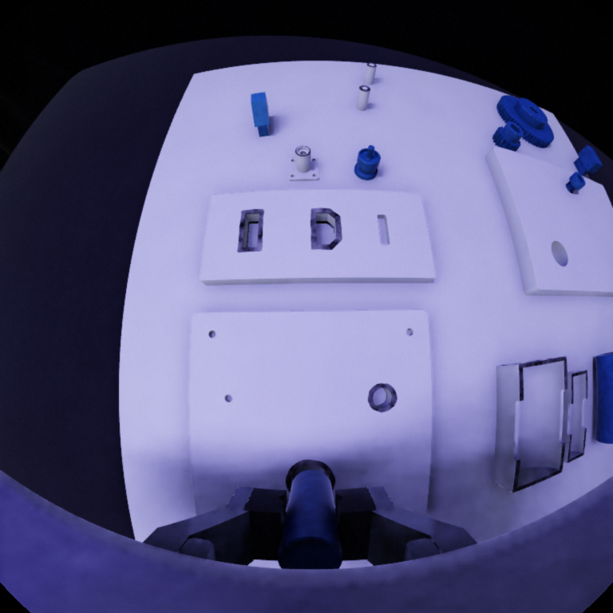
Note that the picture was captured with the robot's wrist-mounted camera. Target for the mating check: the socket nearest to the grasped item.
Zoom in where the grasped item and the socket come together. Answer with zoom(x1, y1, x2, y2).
zoom(250, 390, 420, 560)
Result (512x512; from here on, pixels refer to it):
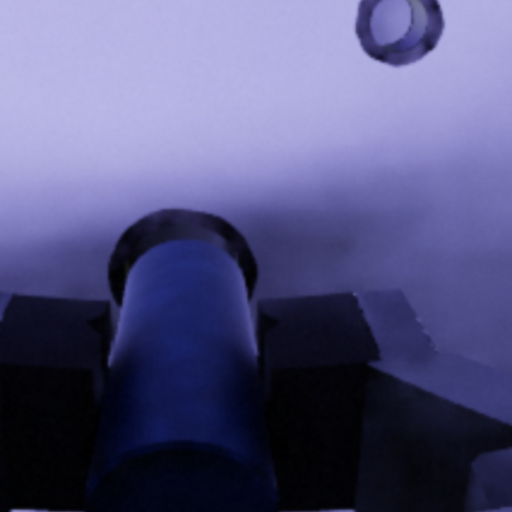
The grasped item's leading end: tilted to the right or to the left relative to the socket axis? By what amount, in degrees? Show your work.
Leading end at [185, 290]
30 mm back along its center line: [183, 404]
If it were straight, that would be at [185, 400]
The difference has a component of 1.9 px to the left
At about 10.16 px/mm, that's 1.9 / 10.16 = 0.2 mm
Its rear end leans asin(0.2 / 30) = 0° that way
So: 0 deg
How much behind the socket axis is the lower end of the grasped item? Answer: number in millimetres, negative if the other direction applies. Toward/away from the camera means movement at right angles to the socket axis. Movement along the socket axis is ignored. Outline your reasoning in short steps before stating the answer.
Leading end at [185, 290], socket at [182, 276]
Gap along the axis ≈ 13.4 mm
Pushed straight in, it lands at [185, 255]
Its miss has a component of 20.6 px toward the viewer
Scale that way ≈ 5.99 px/mm
Offset = 20.6 / 5.99 = 3.4 mm
So: -3.4
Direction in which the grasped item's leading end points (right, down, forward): [0.02, 0.21, 0.98]
